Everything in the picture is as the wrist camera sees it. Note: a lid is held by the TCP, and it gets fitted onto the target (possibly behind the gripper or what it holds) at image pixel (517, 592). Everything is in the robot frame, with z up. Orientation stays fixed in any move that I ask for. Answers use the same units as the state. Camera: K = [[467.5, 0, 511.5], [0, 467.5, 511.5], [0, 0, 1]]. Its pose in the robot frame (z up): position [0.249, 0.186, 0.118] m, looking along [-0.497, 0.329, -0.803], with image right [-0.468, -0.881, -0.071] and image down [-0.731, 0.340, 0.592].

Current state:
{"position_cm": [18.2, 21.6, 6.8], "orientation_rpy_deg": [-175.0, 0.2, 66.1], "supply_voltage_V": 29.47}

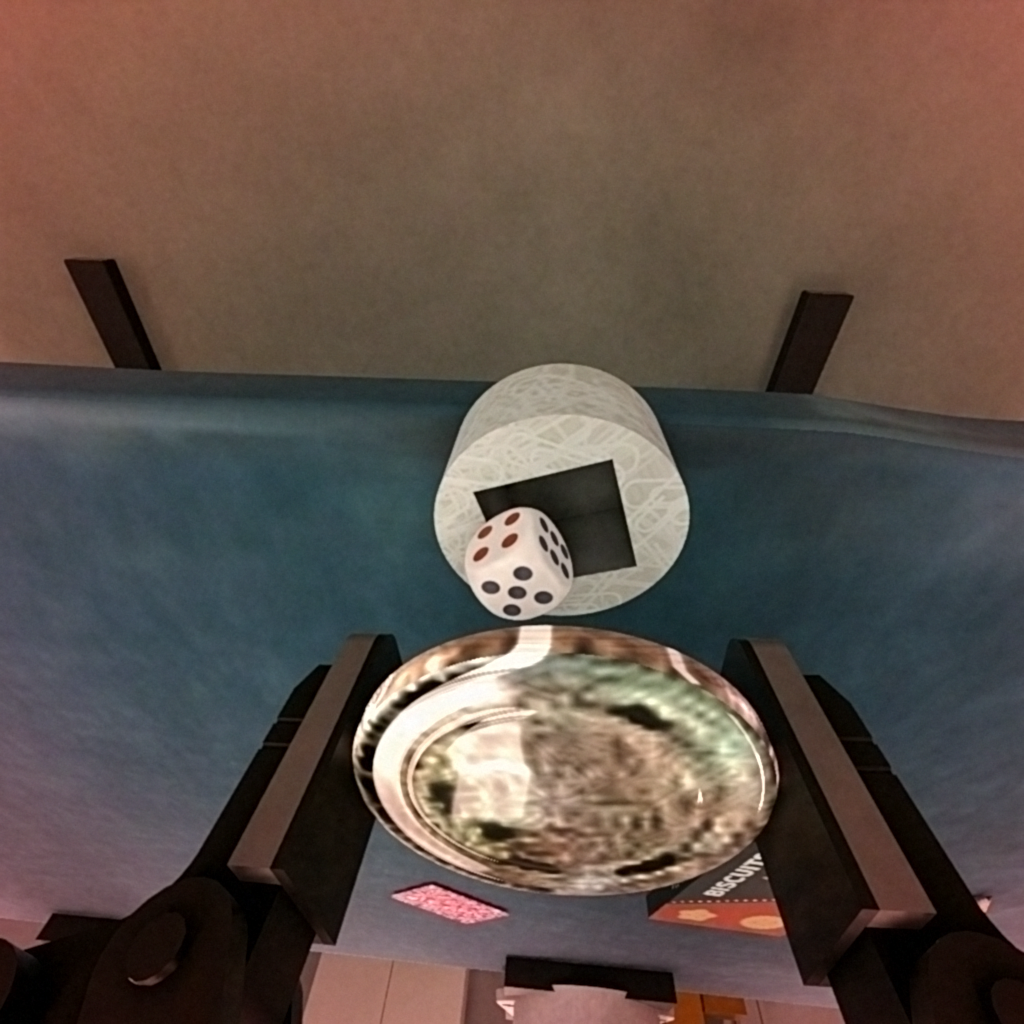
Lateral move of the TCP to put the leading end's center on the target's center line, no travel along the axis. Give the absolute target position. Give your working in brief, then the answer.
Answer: Now at [18.2, 21.6, 6.8]
Move by [0.8, 0.5, 0.0]
x: 18.2 + 0.8 = 19.0
y: 21.6 + 0.5 = 22.1
z: 6.8 + 0.0 = 6.8
So: [19.0, 22.1, 6.8]
